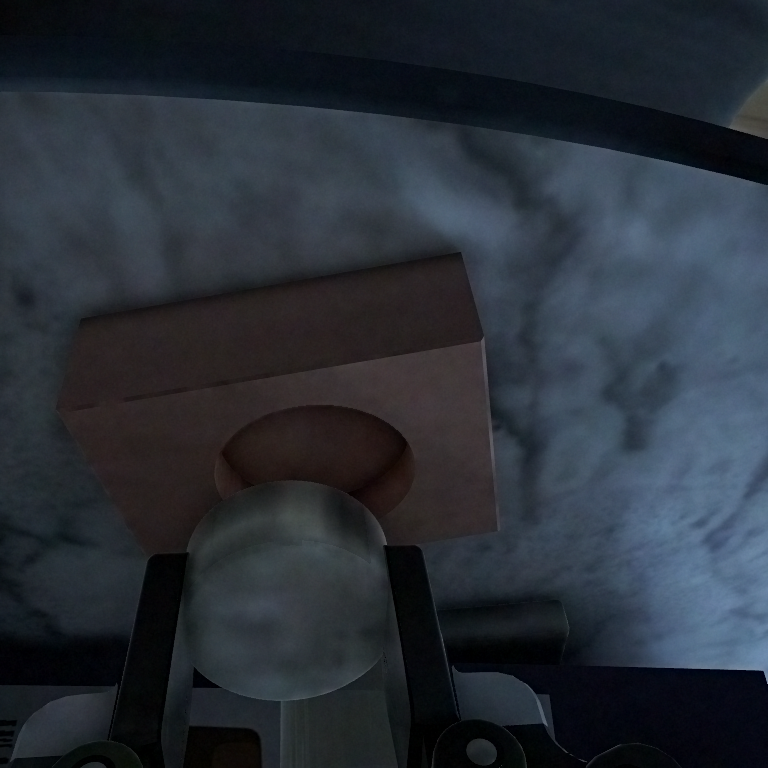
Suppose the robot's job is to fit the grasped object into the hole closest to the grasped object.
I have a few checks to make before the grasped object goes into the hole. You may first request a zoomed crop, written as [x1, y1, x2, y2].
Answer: [140, 340, 560, 760]
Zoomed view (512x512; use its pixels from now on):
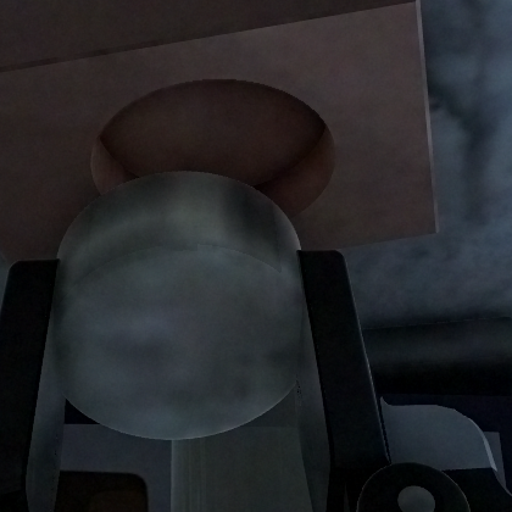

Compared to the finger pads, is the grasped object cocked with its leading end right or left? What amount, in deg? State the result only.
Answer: left, 1°

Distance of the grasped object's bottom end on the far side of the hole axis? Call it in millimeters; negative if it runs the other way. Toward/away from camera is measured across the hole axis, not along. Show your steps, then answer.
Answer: Leading end at [180, 270], hole at [214, 165]
Gap along the axis ≈ 12.3 mm
Pushed straight in, it lands at [180, 204]
Its miss has a component of 38.1 px to the far side
Scale that way ≈ 4.1 px/mm
Offset = 38.1 / 4.1 = 9.3 mm
Answer: 9.3

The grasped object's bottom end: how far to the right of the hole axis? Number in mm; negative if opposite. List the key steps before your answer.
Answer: Leading end at [180, 270], hole at [214, 165]
Gap along the axis ≈ 12.3 mm
Pushed straight in, it lands at [180, 204]
Its miss has a component of 35.3 px left
Scale that way ≈ 6.43 px/mm
Offset = 35.3 / 6.43 = 5.5 mm
Answer: -5.5

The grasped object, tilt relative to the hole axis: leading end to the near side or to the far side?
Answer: far side

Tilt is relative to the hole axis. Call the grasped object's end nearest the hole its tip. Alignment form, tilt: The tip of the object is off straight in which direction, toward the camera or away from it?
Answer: The tip is off straight by 14° away from the camera.

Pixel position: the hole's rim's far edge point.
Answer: [215, 239]

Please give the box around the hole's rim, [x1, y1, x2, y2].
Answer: [90, 79, 335, 239]

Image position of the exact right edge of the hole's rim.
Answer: [335, 161]
